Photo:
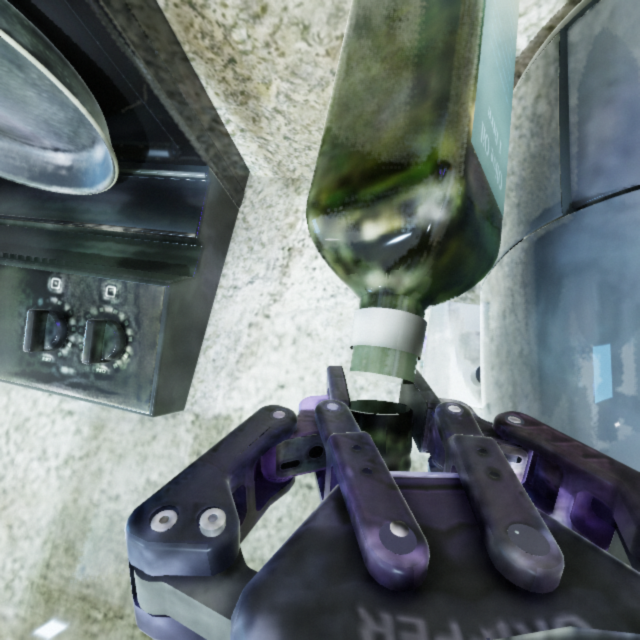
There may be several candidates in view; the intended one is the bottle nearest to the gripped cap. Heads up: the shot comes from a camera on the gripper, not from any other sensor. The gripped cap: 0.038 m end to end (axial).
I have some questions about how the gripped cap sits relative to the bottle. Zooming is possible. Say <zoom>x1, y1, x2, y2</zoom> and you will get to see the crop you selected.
<zoom>300, 300, 440, 440</zoom>
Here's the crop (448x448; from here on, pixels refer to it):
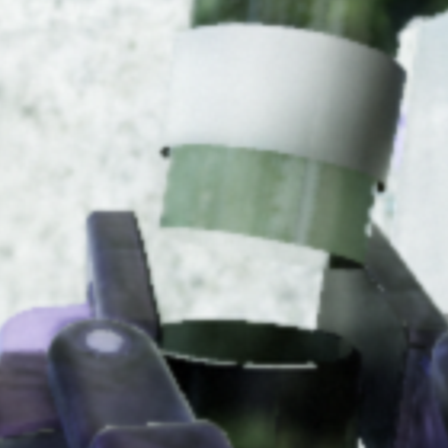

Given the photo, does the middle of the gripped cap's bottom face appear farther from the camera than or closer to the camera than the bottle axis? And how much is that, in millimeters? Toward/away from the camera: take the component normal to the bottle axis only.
Can't tell exactly from this view: probably between 3 mm farther and 21 mm farther. I'd look again from closer, or from another side.

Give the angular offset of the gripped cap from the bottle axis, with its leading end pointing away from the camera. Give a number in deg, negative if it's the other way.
-12.9

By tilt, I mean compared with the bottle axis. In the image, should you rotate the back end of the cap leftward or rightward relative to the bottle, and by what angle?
Leftward, 6.8°

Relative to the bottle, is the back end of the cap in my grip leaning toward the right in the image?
Yes

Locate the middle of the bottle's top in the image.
[259, 249]

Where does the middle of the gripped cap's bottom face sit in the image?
[244, 340]

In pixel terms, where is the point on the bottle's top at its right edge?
[365, 268]

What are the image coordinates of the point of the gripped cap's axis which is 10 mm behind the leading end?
[242, 415]

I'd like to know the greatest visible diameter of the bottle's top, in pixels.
211

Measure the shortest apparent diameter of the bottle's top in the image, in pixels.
22

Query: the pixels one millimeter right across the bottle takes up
7.7

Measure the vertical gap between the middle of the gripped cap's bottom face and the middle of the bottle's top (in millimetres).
12

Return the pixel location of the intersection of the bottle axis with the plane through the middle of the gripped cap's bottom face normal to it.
[245, 339]

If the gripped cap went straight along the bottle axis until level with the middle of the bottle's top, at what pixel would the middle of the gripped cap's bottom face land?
[257, 253]

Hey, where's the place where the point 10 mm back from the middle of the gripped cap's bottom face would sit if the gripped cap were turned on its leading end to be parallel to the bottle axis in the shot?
[232, 416]
